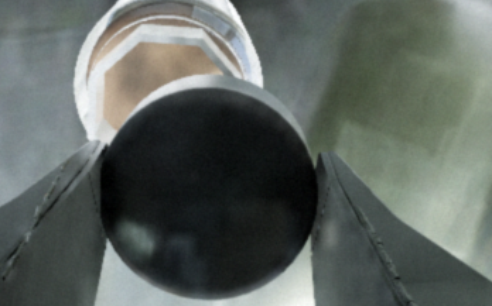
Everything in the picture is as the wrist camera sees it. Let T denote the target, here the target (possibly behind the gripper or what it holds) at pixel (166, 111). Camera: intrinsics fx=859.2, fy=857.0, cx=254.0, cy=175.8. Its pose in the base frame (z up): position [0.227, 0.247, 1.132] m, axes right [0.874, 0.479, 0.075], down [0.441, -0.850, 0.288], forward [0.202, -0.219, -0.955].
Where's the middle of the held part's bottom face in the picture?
(211, 173)
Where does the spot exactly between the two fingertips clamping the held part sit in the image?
(212, 138)
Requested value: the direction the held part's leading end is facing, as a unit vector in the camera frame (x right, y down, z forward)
[-0.01, -0.22, 0.97]
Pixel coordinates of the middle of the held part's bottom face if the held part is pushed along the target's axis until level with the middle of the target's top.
(210, 160)
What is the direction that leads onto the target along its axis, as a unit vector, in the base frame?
[0.00, 0.00, -1.00]
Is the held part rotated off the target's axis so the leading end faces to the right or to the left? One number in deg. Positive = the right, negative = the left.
3.6
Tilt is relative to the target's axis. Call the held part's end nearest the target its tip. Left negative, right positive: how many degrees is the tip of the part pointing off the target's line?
3.6°
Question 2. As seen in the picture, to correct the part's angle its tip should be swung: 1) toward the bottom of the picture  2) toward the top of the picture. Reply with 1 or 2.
2
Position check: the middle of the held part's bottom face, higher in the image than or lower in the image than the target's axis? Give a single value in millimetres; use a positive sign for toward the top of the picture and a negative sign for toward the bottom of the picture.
-10
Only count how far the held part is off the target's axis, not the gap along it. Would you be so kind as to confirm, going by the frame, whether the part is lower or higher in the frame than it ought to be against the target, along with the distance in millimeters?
Lower, 10 mm
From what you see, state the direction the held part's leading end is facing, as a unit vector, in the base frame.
[0.09, -0.03, -1.00]
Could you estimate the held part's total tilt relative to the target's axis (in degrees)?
5.3°
